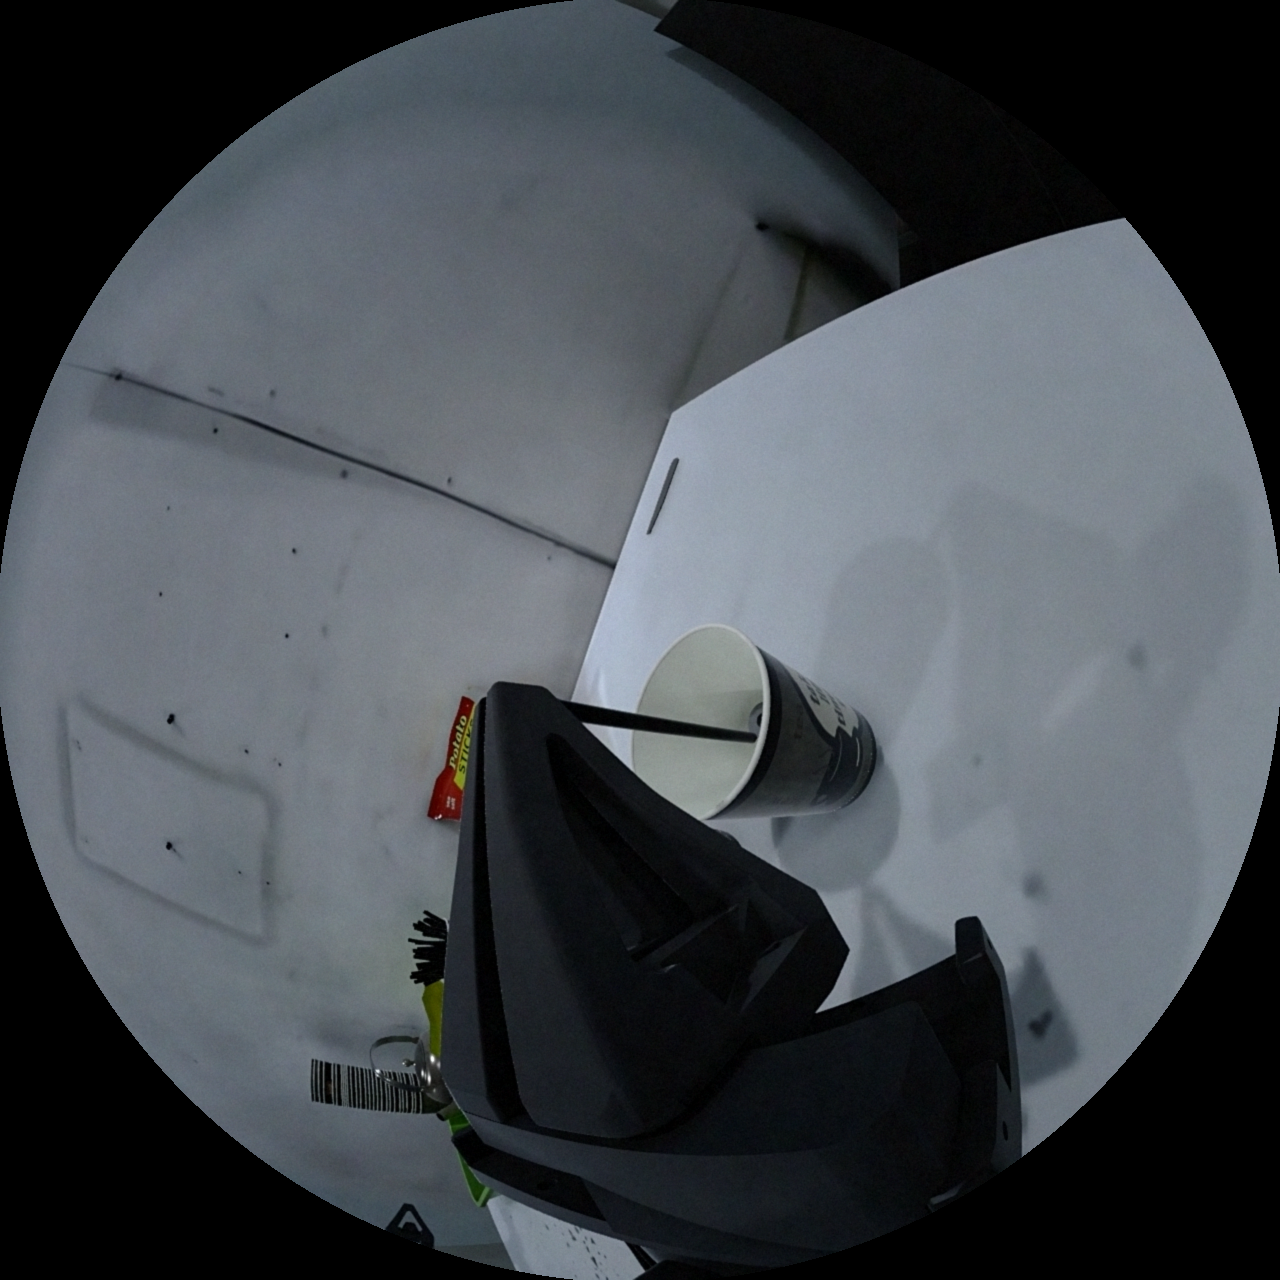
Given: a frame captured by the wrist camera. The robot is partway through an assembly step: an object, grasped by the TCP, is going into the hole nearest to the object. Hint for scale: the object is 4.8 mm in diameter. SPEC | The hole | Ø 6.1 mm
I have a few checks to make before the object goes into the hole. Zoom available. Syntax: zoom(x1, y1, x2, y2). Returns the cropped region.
zoom(680, 680, 790, 790)
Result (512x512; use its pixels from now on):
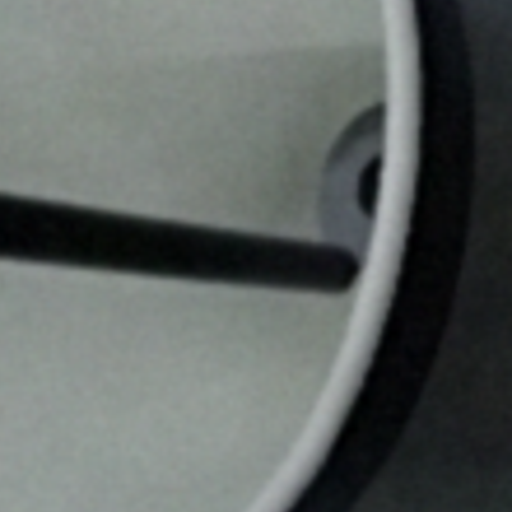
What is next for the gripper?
Swing the object's back end 2.4° toward the top of the picture and 20.2° to the far side, pivoting on its leading end. Shift the object 8.5 mm toward the top of the picture and 1.2 mm to the far side. Then push it straight in.
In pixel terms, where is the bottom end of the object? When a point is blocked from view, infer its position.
(334, 270)
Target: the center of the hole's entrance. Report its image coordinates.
(380, 186)
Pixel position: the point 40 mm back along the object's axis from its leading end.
(106, 240)
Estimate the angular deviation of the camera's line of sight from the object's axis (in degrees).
25.2°
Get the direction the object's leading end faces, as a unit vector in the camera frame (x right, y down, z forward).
[0.63, 0.24, 0.74]
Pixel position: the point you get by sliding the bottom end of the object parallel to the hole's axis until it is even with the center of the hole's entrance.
(363, 277)
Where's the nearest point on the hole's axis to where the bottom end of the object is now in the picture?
(352, 177)
